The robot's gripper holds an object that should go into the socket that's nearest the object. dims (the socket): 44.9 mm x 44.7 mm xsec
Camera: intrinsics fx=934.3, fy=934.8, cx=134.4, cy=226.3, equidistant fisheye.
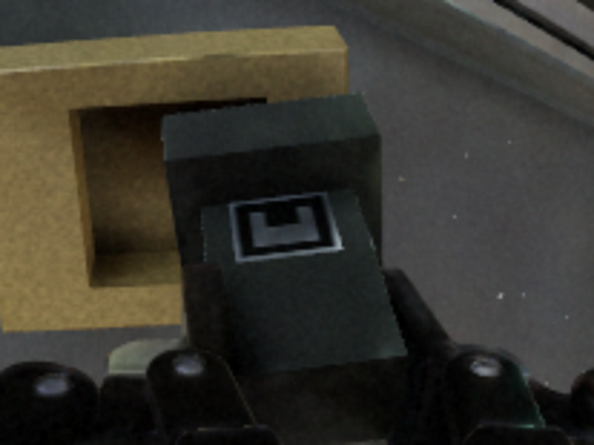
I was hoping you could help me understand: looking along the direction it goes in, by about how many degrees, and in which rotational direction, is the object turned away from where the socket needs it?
4° counterclockwise

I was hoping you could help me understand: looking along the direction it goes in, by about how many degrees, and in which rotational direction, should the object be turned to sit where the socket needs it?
4° clockwise

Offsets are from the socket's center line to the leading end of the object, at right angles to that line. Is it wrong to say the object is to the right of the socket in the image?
No

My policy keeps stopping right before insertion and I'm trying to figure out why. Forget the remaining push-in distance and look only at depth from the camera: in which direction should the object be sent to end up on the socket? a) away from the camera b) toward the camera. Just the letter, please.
a

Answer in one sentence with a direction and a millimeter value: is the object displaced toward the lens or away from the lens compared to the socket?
It is displaced 2.6 mm toward the lens.
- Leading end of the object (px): (271, 188)
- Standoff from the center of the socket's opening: 6.6 mm

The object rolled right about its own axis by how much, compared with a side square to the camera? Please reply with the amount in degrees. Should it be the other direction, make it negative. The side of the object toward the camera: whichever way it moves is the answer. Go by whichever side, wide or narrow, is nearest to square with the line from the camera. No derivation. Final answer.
5
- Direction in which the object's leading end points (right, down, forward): [0.02, -0.56, 0.83]
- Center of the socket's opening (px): (177, 197)
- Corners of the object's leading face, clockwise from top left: (162, 115), (362, 90), (367, 254), (188, 276)
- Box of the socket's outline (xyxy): [67, 96, 278, 289]

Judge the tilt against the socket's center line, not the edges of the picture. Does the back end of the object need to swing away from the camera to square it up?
No

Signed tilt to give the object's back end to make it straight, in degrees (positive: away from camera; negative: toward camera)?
-8°
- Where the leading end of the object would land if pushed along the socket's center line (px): (268, 176)

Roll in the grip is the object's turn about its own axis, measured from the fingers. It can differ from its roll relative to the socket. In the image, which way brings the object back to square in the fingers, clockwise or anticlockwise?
clockwise
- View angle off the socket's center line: 24°
